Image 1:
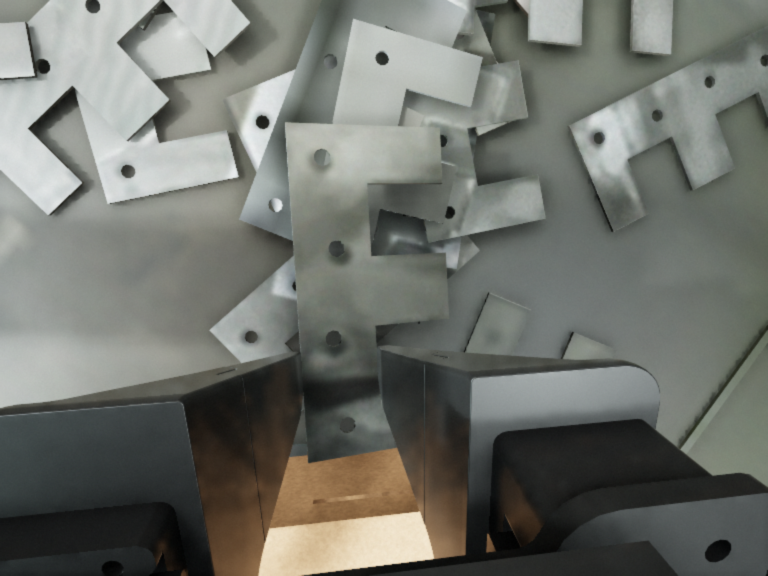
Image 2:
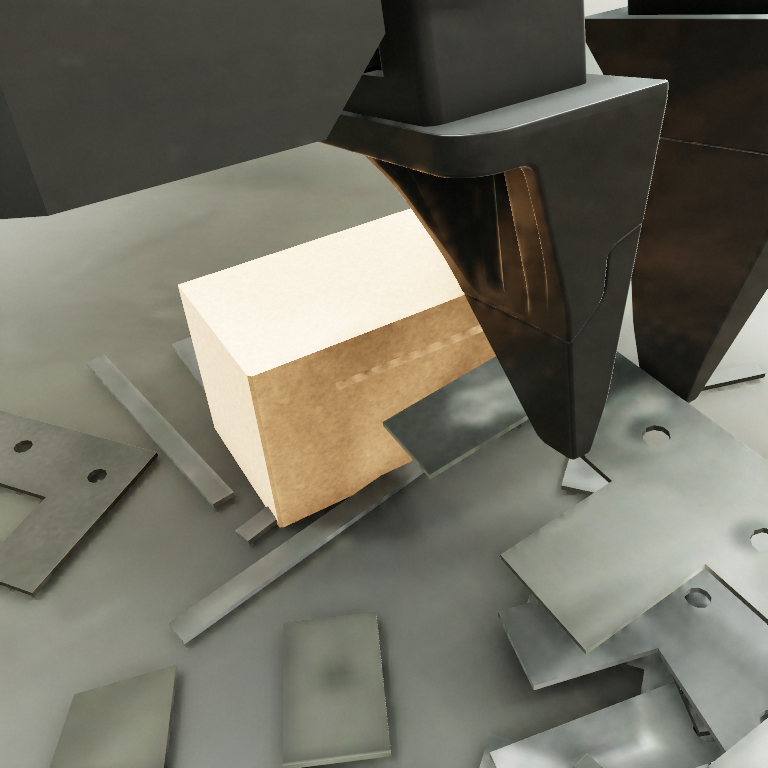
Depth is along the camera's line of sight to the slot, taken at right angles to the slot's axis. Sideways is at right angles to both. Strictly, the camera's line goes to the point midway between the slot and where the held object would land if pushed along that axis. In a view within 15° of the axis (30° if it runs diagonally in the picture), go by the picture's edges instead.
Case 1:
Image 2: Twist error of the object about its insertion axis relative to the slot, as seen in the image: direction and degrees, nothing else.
counterclockwise 9.2°
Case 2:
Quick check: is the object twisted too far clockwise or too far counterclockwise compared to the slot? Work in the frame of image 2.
counterclockwise
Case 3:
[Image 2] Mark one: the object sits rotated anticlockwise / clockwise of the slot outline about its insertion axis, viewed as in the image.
anticlockwise
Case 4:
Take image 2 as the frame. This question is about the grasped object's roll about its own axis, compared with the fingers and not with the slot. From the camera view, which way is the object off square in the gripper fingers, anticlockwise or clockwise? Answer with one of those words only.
anticlockwise
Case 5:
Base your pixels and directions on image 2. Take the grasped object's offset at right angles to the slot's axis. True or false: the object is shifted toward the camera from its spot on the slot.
True
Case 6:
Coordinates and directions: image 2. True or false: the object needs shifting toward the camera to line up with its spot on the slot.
False
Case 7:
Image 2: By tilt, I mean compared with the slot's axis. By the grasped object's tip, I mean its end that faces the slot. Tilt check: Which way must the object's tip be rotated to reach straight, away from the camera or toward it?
The tip must be rotated 1.9° away from the camera.
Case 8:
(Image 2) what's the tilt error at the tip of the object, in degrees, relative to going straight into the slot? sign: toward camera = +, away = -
+1.9°
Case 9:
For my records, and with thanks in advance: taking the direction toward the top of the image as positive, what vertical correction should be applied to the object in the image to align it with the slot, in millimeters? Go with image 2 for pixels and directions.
-4.0 mm
